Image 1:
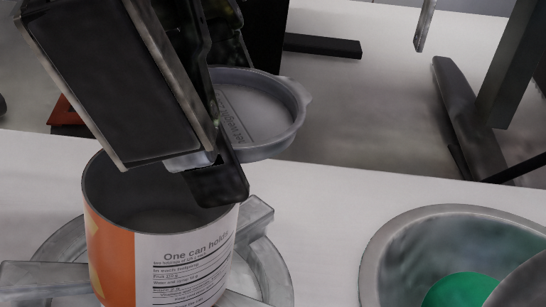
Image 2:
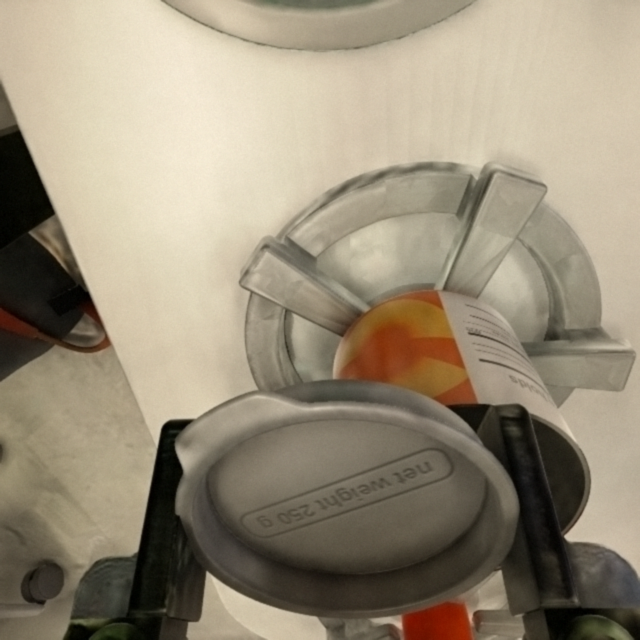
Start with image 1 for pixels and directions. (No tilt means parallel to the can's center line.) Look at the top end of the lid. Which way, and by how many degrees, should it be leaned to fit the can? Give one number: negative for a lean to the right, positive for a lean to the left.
-2°
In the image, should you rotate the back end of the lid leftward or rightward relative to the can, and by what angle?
Rightward, 2°
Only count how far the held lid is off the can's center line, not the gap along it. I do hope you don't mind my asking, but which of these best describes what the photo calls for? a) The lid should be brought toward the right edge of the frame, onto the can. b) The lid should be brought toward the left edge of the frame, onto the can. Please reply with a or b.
b
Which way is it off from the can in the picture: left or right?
Right
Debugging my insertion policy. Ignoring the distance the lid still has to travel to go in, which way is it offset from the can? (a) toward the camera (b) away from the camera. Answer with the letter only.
b
